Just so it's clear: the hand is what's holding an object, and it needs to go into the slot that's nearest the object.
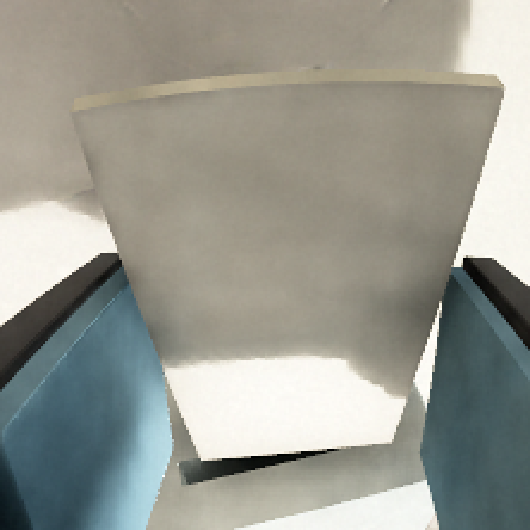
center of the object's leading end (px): (296, 446)
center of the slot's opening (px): (277, 452)
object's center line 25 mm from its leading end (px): (295, 377)
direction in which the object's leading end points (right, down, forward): [0.01, 0.48, 0.88]
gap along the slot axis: 4.5 mm
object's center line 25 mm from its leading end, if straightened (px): (294, 365)
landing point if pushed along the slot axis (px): (296, 457)
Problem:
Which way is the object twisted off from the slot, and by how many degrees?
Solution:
Clockwise, 9°
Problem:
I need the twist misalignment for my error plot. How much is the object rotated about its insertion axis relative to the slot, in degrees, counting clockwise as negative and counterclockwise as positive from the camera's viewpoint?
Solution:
-9°
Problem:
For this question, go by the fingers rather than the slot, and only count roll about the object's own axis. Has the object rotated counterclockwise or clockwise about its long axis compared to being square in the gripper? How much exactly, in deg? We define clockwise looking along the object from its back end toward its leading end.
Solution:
7° counterclockwise
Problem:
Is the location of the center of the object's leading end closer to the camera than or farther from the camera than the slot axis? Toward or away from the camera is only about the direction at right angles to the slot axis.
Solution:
closer
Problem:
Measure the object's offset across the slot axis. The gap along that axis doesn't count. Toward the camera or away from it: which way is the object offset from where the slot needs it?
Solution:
Toward
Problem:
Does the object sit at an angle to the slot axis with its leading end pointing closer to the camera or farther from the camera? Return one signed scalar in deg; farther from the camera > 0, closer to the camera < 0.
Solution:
5
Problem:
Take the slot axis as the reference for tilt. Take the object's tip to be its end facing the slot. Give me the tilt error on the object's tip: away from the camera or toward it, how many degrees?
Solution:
Away from the camera, 5°
